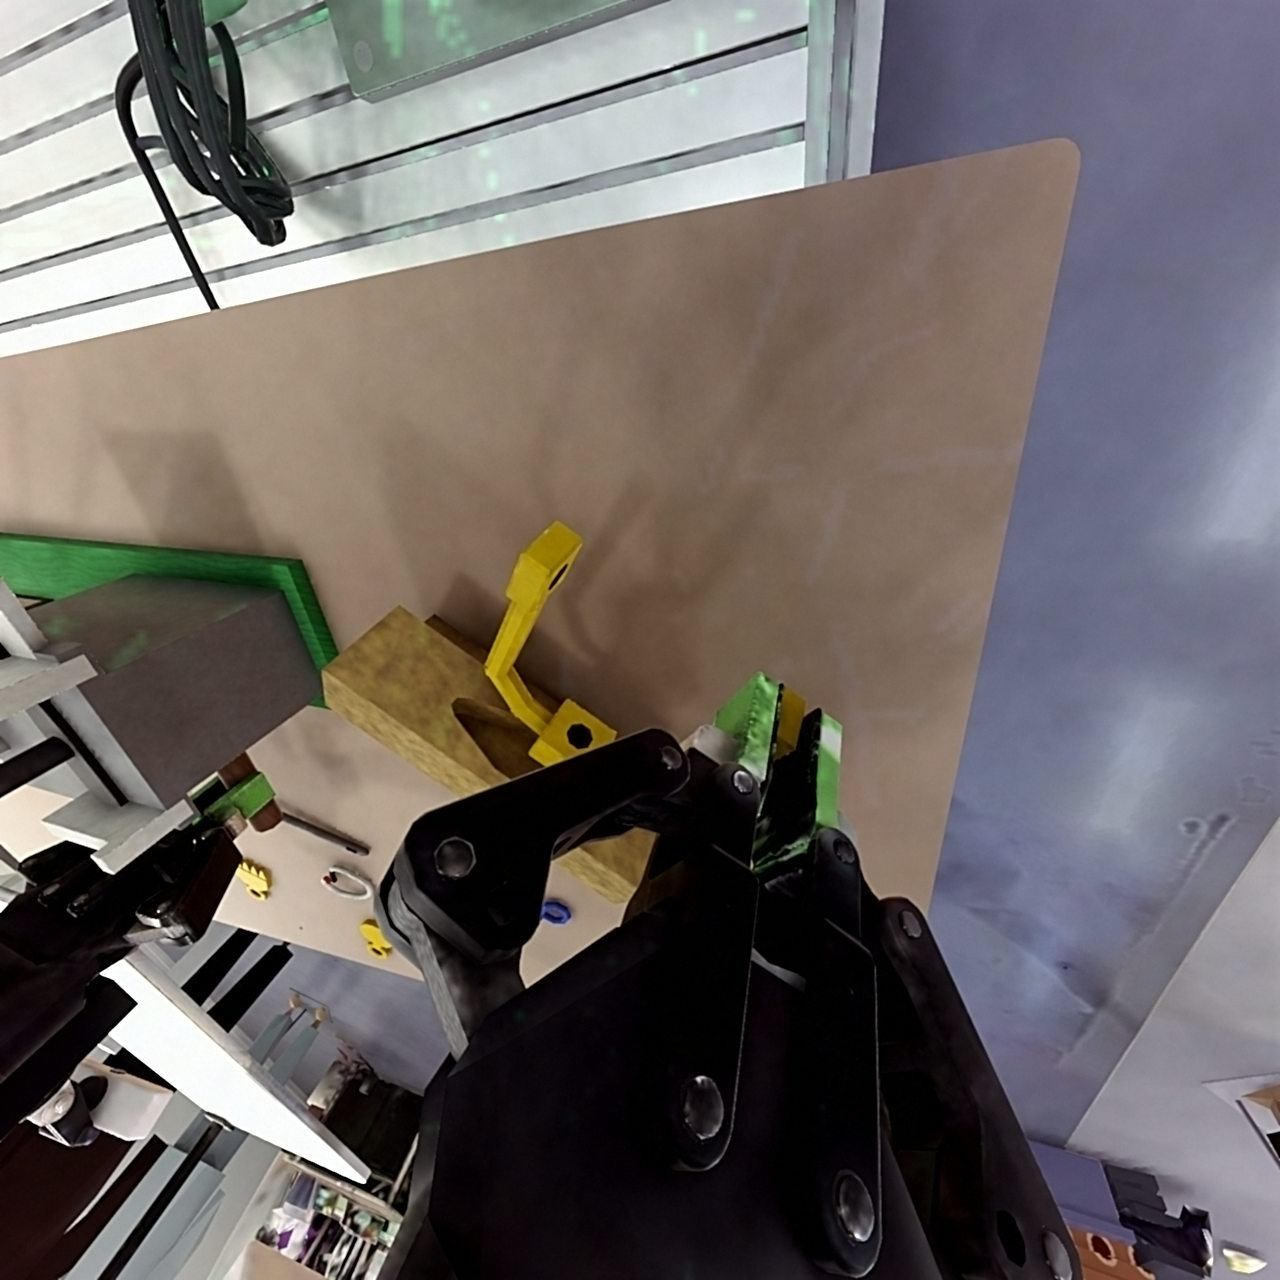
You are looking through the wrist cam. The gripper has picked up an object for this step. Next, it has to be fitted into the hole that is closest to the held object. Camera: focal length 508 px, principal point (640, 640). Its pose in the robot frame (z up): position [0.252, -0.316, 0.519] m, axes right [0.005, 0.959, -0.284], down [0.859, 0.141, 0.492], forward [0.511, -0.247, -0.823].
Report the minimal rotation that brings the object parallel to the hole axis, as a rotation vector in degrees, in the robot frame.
[1, 2, -1]

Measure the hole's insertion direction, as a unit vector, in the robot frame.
[0.80, -0.54, -0.28]

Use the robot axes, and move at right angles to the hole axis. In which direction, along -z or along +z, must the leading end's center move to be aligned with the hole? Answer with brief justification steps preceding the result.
Move right ≈ -11.4 mm, along [0.39, 0.81, -0.45]
Move toward the bottom of the picture ≈ 5.1 mm, along [0.46, 0.25, 0.85]
z: -11.4 × -0.45 + 5.1 × 0.85 = 9.5 mm
Answer: +z

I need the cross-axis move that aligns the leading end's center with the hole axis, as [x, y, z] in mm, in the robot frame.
[-2.1, -7.9, 9.4]

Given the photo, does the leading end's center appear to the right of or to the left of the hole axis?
right

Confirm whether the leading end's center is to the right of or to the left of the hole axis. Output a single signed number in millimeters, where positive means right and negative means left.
11.4

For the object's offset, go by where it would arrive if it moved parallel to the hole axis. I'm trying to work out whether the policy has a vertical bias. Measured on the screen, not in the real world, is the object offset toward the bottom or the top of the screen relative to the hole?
Top

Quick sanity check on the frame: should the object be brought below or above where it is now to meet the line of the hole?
Below

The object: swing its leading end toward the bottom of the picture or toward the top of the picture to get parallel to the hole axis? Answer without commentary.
up

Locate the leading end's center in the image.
(567, 750)

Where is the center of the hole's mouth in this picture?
(537, 760)

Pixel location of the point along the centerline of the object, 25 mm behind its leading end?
(587, 727)

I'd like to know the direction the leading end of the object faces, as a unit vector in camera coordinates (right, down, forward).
[-0.43, 0.51, 0.74]

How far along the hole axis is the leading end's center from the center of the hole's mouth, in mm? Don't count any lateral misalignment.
3.3 mm

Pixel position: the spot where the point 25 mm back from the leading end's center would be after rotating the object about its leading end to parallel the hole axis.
(587, 730)

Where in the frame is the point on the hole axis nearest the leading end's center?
(539, 757)

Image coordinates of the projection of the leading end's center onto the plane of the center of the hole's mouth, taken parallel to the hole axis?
(564, 752)
